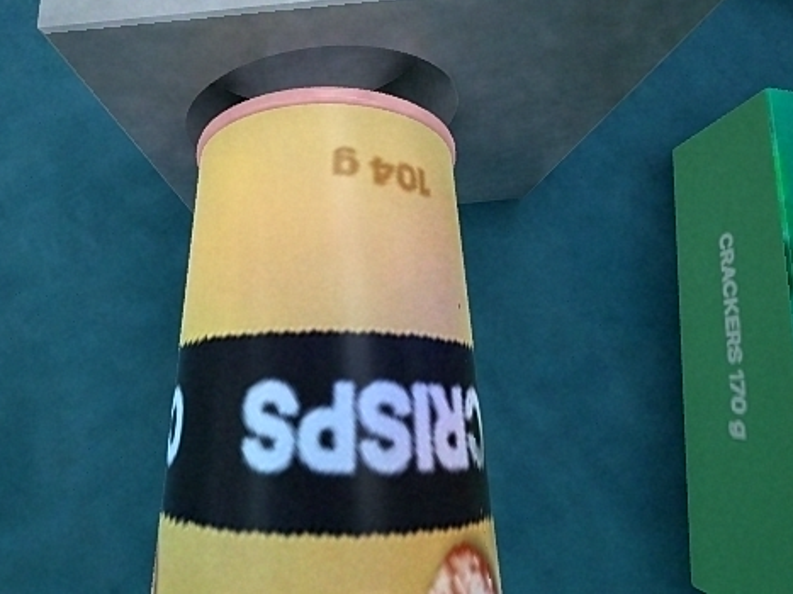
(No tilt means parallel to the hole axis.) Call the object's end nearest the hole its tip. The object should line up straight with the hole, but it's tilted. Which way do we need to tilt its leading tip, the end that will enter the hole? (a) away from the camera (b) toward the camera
b
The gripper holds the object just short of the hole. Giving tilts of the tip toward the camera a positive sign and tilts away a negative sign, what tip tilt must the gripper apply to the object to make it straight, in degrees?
+4°
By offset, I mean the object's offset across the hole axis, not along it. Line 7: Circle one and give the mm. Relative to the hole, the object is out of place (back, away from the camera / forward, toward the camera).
Back, away from the camera, 2.8 mm
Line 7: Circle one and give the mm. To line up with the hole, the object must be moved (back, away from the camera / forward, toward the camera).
Forward, toward the camera, 2.8 mm
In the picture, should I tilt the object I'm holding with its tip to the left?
Yes
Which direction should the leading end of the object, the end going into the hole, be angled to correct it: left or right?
left
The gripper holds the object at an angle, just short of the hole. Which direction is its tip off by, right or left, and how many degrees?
Right, 5 degrees
